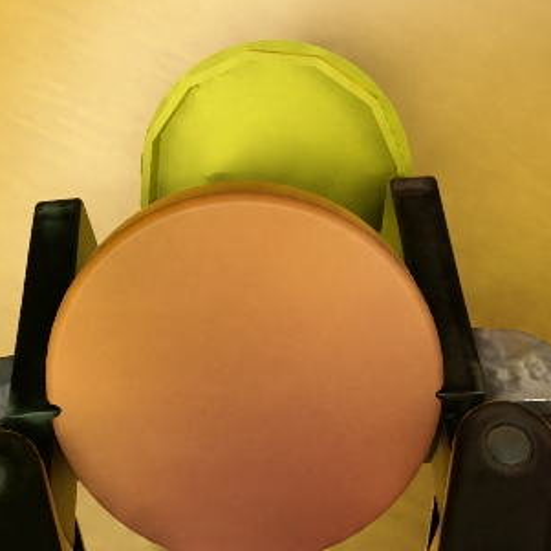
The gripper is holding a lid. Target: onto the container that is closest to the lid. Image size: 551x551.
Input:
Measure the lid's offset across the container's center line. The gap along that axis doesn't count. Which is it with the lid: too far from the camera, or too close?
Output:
Too far from the camera, 17.5 mm.
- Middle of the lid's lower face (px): (244, 362)
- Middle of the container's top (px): (269, 186)
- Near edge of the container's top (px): (314, 57)
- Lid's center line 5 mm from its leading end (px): (243, 376)
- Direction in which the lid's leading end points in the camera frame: [0.04, -0.22, 0.97]
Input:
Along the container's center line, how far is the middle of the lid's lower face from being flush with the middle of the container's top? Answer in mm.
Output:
Hard to tell from nearly end-on: roughly 24 to 39 mm. A side view would settle it.
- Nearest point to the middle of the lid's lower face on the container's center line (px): (249, 232)
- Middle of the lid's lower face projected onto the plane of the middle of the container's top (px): (265, 291)
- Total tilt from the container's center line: 5°
